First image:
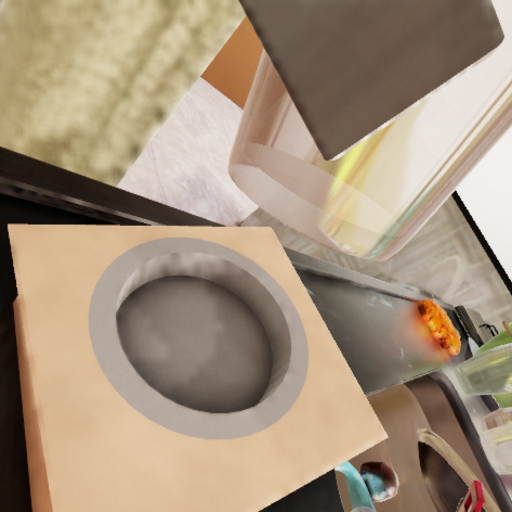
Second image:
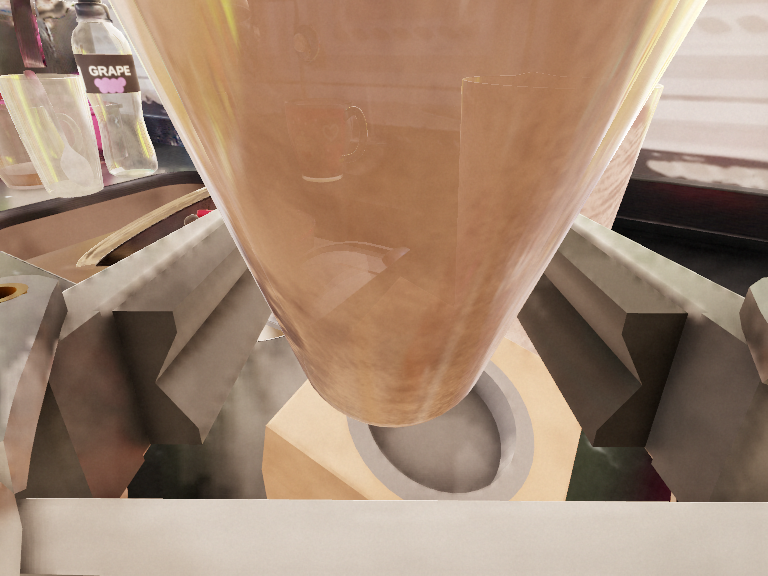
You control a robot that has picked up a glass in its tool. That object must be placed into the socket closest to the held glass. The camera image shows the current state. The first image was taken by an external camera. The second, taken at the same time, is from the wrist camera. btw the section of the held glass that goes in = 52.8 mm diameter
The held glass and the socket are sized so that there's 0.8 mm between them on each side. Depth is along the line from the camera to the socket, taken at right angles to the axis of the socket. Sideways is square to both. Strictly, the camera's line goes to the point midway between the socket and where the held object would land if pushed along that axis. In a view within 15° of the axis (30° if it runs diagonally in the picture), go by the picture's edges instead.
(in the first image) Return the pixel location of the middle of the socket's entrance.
[212, 322]
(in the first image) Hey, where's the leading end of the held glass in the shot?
[310, 209]
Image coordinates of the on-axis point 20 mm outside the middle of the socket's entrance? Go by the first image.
[239, 282]
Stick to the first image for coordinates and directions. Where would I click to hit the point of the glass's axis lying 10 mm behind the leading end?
[329, 175]
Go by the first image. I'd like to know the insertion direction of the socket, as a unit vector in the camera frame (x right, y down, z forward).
[-0.41, 0.53, 0.74]
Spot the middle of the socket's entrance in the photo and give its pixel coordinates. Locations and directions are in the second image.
[441, 410]
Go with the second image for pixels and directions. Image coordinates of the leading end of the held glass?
[392, 340]
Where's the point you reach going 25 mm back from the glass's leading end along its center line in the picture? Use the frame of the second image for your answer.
[393, 288]
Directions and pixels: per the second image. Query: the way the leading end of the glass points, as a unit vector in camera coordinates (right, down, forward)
[0.00, 0.59, 0.81]
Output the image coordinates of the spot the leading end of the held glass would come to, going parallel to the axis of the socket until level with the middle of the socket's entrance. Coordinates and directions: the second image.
[367, 400]
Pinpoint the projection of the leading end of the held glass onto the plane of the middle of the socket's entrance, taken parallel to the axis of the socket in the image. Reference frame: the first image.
[257, 281]
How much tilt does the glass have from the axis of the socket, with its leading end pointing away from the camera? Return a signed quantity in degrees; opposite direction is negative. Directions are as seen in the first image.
-15
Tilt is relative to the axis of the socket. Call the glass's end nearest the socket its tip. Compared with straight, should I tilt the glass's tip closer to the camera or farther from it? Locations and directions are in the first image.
Farther from the camera.
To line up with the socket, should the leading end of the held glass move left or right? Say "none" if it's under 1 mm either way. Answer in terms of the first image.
Left
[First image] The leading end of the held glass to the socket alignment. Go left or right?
Left
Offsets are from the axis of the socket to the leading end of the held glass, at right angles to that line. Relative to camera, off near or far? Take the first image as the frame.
Far
